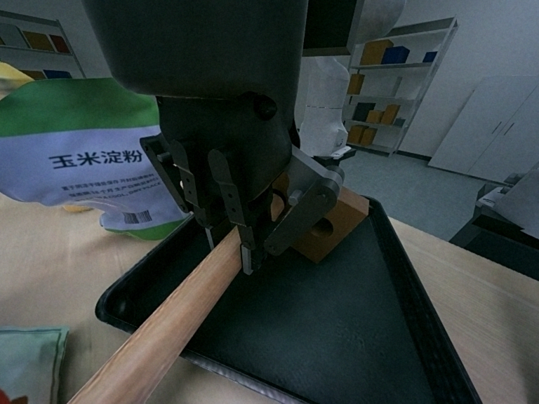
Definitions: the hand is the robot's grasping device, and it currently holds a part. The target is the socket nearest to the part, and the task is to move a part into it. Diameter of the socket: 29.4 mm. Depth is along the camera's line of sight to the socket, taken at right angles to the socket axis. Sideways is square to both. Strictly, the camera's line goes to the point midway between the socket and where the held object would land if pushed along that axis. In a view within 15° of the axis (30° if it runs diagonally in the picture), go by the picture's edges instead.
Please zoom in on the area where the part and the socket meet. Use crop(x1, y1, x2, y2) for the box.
crop(220, 160, 330, 270)
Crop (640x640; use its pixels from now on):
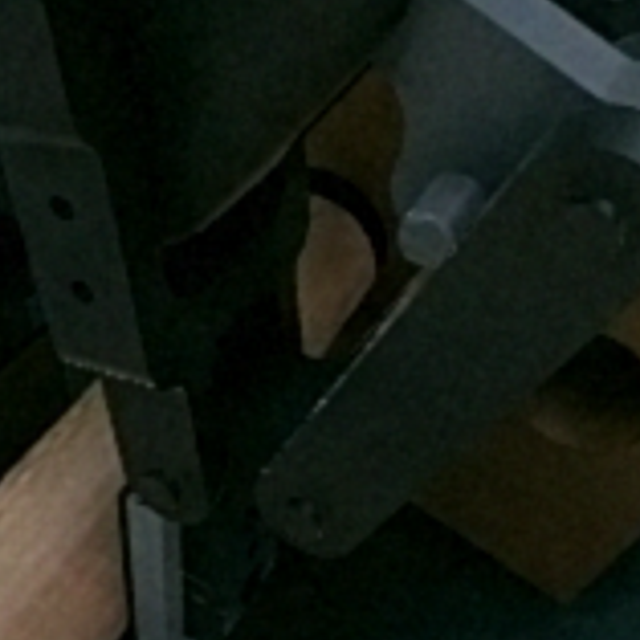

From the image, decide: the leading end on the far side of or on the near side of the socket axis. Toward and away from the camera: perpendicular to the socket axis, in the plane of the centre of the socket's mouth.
Far side

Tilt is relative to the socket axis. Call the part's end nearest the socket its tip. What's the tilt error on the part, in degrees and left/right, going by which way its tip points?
3° left

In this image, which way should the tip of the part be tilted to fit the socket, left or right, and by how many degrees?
Right, 3 degrees

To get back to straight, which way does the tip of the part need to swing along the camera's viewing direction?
Away from the camera
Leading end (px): (316, 246)
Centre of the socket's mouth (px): (322, 231)
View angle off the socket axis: 41°
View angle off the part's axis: 46°
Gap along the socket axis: 1.5 mm
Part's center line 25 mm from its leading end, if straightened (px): (254, 311)
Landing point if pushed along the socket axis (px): (320, 243)
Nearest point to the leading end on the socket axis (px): (318, 235)
